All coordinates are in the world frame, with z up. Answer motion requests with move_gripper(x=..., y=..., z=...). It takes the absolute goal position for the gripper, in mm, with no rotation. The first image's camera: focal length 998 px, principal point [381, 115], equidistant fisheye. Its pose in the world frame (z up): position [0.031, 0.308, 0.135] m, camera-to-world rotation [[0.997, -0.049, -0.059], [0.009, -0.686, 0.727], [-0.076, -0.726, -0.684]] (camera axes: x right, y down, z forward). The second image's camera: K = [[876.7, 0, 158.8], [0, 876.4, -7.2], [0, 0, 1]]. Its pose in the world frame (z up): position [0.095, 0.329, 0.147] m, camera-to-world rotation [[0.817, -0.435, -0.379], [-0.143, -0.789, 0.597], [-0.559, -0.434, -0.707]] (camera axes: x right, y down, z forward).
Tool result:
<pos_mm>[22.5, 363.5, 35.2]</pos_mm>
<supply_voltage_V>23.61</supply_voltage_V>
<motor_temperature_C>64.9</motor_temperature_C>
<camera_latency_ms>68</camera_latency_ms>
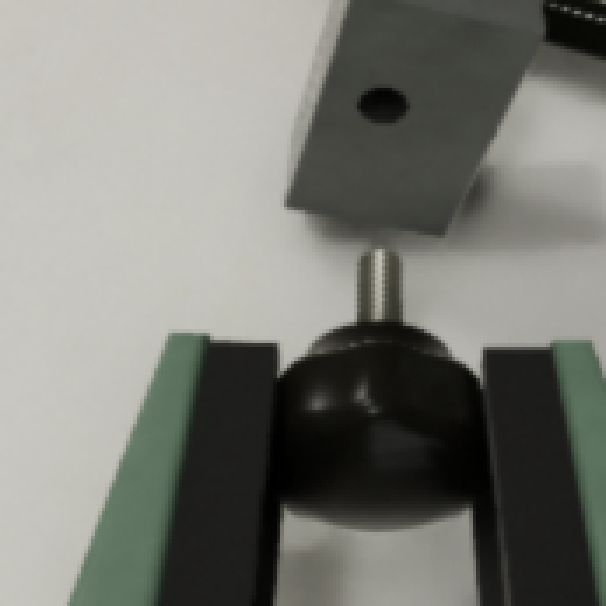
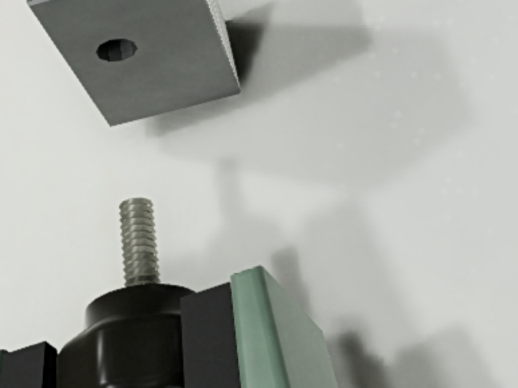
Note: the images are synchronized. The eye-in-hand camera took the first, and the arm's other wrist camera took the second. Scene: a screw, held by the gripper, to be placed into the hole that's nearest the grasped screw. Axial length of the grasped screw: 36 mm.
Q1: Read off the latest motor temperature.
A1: 64.9 C
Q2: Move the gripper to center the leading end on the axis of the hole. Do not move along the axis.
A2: move_gripper(x=22.6, y=363.5, z=34.7)
